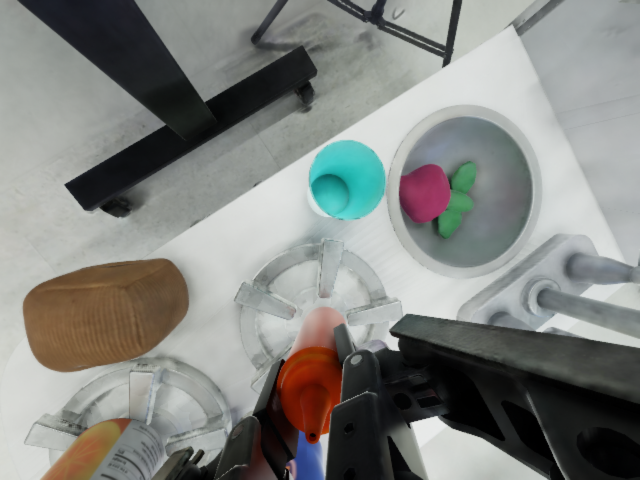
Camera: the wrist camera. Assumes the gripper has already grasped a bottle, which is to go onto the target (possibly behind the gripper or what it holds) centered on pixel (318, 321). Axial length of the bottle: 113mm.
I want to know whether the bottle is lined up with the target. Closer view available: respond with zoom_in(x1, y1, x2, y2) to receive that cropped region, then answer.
zoom_in(180, 180, 480, 480)
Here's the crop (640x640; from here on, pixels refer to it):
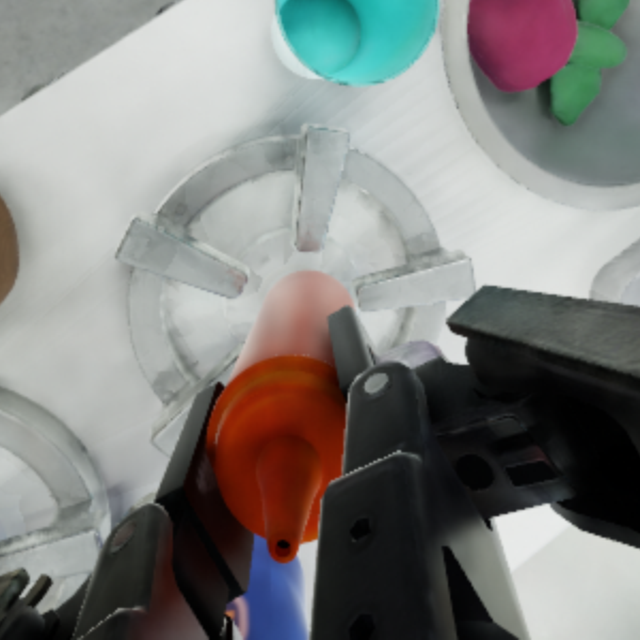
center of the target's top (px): (294, 301)
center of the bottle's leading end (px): (308, 318)
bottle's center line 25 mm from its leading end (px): (305, 341)
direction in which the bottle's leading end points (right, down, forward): [0.05, 0.08, 1.00]
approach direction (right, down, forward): [-0.14, -0.06, 0.99]
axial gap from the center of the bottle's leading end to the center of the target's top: 15.1 mm
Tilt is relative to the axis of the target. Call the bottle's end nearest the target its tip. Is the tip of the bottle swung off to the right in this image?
Yes.
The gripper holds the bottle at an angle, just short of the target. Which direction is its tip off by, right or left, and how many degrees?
Right, 8.0 degrees
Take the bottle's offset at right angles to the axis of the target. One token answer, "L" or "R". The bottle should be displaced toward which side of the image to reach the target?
L
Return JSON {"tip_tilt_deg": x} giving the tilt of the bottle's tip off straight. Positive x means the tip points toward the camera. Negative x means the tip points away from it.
{"tip_tilt_deg": -11.1}
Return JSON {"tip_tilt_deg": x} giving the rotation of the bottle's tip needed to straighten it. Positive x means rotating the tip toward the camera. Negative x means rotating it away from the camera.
{"tip_tilt_deg": 11.1}
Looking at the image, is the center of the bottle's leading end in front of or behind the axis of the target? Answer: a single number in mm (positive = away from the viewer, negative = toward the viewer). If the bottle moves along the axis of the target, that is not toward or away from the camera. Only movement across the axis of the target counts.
1.2
